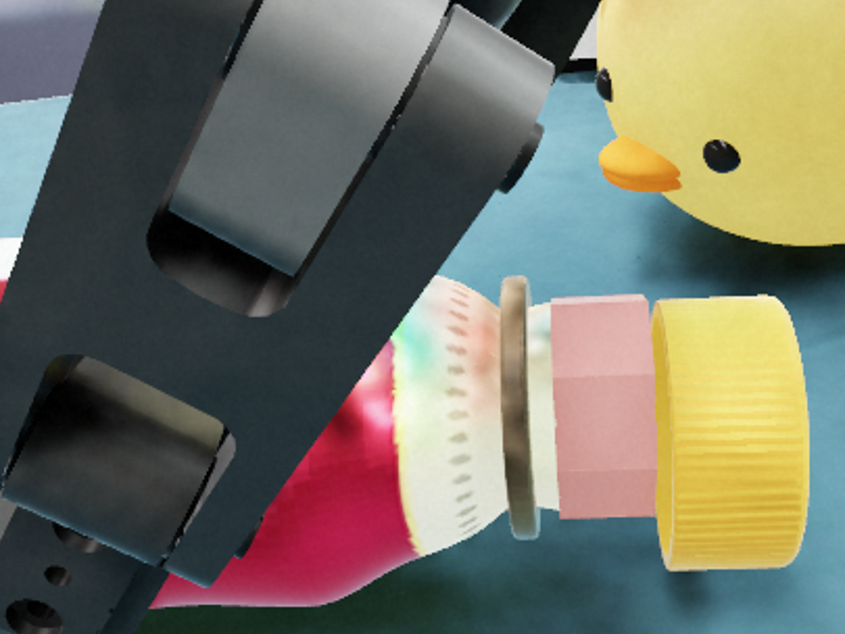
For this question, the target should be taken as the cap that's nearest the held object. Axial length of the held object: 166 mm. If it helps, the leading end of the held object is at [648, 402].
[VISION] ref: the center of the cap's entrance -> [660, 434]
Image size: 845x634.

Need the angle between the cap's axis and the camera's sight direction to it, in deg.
85°
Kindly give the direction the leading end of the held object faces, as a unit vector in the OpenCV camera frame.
[1.00, -0.04, -0.08]
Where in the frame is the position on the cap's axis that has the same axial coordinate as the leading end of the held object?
[650, 434]
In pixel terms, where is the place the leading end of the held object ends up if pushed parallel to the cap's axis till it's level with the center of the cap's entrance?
[658, 401]
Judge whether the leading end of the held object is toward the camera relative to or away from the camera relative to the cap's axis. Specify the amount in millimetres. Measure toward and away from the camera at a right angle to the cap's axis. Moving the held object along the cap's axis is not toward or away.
Unclear from this view: somewhere between 7.0 mm toward and 8.0 mm away. A closer look or another angle would help.
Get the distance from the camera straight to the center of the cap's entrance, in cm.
15.4 cm
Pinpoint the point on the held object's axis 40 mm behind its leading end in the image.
[363, 413]
